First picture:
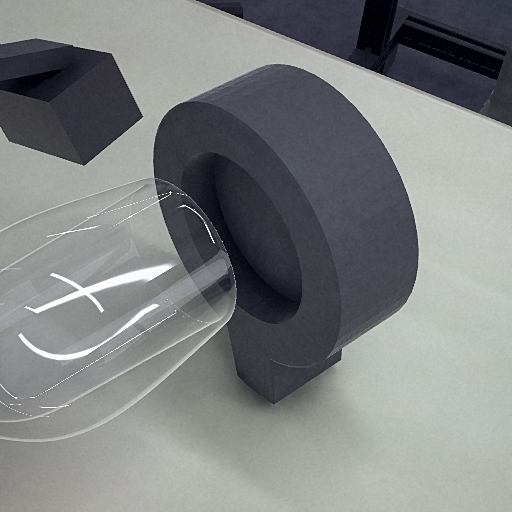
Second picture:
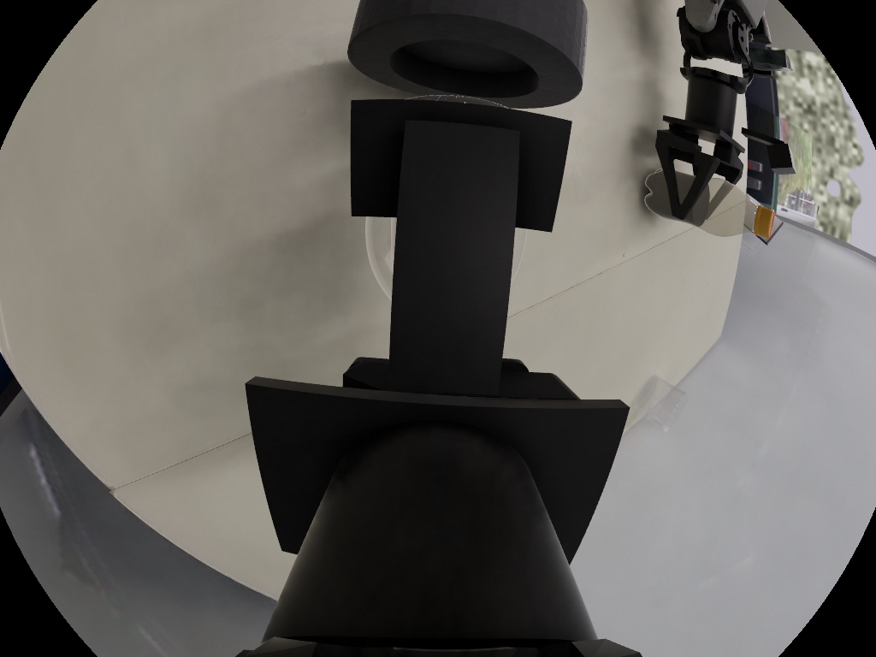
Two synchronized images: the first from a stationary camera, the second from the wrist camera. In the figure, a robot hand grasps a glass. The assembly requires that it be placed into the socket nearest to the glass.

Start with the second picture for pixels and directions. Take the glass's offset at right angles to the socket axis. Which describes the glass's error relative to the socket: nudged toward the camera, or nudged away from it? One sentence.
It's nudged toward the camera.

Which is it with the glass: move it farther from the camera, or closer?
Move it farther from the camera, 6.0 mm.

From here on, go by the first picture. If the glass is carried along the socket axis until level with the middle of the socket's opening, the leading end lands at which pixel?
(233,224)

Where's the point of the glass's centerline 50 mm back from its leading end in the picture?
(60,322)

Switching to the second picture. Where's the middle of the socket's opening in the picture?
(464,73)

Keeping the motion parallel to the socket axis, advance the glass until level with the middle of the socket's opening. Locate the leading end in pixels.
(463,68)

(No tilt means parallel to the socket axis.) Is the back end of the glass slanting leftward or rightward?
It slants rightward.

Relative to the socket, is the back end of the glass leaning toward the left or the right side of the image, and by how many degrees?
Toward the right side, 4.6 degrees

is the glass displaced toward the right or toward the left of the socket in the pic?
toward the left

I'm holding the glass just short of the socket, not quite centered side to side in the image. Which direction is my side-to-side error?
Leftward.

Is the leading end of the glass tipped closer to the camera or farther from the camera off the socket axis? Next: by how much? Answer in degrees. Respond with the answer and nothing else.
farther, 1.3°

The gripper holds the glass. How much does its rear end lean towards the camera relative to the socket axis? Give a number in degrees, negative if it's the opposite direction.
1.3

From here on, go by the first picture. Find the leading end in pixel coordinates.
(180,253)

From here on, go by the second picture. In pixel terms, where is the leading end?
(455,115)

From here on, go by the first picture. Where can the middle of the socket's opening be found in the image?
(238,239)

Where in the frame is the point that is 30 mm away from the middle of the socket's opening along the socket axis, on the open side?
(170,277)

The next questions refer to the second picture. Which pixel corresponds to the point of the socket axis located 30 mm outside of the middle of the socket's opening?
(454,132)
